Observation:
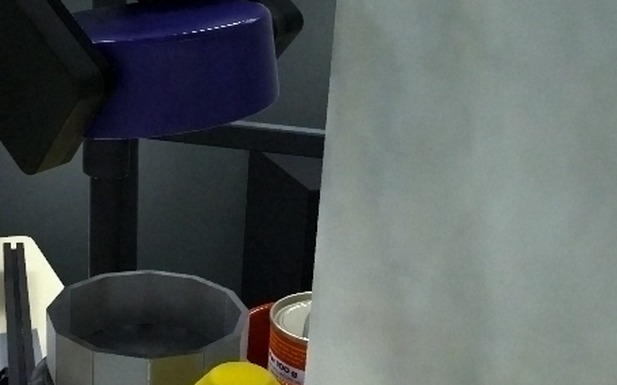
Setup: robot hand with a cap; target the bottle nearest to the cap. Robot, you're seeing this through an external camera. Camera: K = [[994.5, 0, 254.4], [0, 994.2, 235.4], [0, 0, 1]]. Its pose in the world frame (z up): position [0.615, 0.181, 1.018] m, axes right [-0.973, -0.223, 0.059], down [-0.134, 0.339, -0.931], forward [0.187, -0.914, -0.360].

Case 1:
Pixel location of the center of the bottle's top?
[149, 309]
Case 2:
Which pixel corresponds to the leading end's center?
[157, 104]
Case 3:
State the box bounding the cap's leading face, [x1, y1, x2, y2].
[34, 76, 279, 139]
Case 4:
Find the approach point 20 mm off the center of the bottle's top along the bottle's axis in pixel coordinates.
[151, 199]
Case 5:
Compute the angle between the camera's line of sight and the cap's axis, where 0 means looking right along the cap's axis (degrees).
77
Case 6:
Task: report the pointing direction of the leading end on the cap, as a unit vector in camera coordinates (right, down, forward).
[0.08, 0.93, 0.36]
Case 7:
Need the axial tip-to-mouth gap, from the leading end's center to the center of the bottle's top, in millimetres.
34
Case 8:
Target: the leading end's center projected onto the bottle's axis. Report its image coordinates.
[153, 113]
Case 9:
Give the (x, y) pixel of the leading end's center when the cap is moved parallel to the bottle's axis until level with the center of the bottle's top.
[152, 295]
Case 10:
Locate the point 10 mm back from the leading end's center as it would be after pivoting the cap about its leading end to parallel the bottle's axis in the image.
[158, 43]
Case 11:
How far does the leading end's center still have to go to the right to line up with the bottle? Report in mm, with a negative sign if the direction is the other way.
-1
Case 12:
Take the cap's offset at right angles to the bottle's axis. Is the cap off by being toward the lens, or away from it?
Away from the lens, 6 mm.
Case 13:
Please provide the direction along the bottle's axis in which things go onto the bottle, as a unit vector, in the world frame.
[0.00, 0.00, -1.00]
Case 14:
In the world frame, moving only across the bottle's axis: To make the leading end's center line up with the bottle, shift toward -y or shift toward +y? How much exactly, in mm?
6 mm +y
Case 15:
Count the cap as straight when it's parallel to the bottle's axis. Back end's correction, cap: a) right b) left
a
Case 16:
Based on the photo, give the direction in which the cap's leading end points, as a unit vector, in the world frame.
[-0.14, -0.04, -0.99]
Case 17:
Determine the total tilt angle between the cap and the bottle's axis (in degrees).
8
